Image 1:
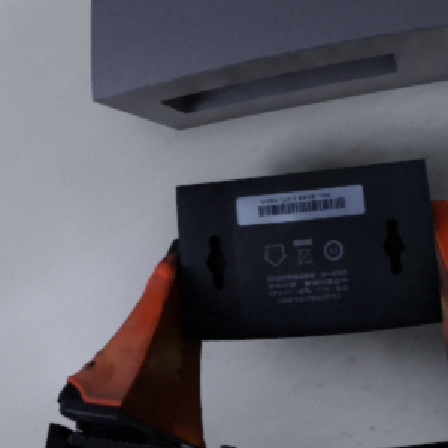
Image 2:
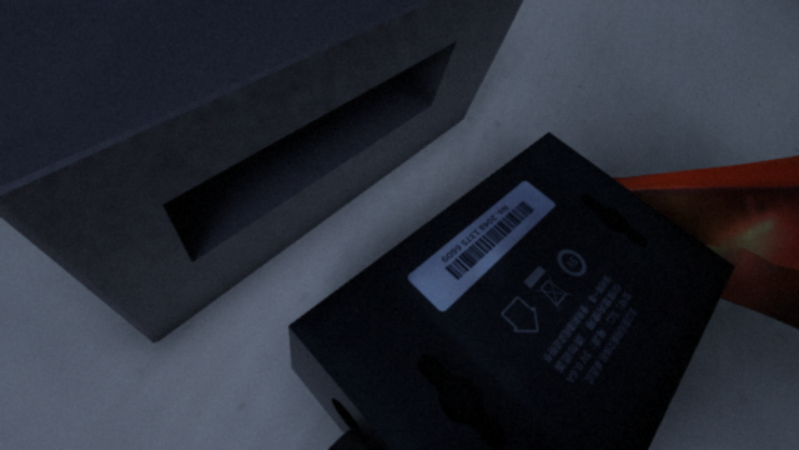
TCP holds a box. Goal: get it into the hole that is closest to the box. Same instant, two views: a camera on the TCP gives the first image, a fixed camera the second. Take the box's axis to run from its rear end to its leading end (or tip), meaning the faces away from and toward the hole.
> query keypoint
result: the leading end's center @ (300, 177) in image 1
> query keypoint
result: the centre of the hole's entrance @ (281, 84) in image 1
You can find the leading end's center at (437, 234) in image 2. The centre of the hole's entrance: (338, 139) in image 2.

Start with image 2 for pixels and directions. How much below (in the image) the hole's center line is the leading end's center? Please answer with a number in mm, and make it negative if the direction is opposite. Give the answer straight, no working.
0.7
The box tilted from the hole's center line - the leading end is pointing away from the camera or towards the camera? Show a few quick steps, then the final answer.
Leading end at (437, 234)
50 mm back along its center line: (621, 403)
If it were straight, that would be at (612, 396)
The difference has a component of 12.8 px towards the camera
At about 2.35 px/mm, that's 12.8 / 2.35 = 5.4 mm
Its rear end leans asin(5.4 / 50) = 6° that way, so its leading end points away from the camera
Final answer: away
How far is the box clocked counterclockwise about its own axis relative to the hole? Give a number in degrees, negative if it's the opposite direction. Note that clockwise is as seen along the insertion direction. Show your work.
Across its leading end, its midline runs from (290, 349) to (529, 162)
Matched to the hole, that would run from (290, 353) to (532, 157)
So it's rolled about 3° clockwise
Final answer: -3
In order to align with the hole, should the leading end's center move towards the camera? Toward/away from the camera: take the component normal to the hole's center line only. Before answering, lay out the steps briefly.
Image 2: leading end at (437, 234), hole at (338, 139)
Image 1: leading end at (300, 177), hole at (281, 84)
Let g be the gap along the axis, d the offset away from image 2's camera, and s the offset downward in image 2
s ≈ 0.7 mm
In image 2 it looks 30.9 mm out along the axis: 0.9 g + 0.43 d = 30.9
In image 1 it looks 1.5 mm across the axis (right is positive): 0.68 d - 0.73 s = 1.5
Solving: g = 32.9 mm, d = 3.0 mm
Final answer: yes
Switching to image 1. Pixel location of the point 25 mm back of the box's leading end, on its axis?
(307, 251)
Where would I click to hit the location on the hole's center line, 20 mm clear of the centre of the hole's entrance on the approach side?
(290, 140)
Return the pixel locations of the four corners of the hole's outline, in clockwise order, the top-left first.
(158, 101), (401, 51), (397, 72), (185, 113)
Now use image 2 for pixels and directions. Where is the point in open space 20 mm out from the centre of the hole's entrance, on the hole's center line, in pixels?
(397, 194)
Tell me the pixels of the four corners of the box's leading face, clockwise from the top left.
(288, 325), (548, 131), (513, 187), (291, 368)
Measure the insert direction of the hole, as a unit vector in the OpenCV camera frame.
[-0.71, -0.67, 0.20]
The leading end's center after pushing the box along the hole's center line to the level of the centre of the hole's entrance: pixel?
(340, 145)
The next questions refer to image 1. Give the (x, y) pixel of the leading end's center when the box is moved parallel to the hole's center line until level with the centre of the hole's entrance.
(286, 85)
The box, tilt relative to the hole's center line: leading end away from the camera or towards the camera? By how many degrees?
away, 5 degrees
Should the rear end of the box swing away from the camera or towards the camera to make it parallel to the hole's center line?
away
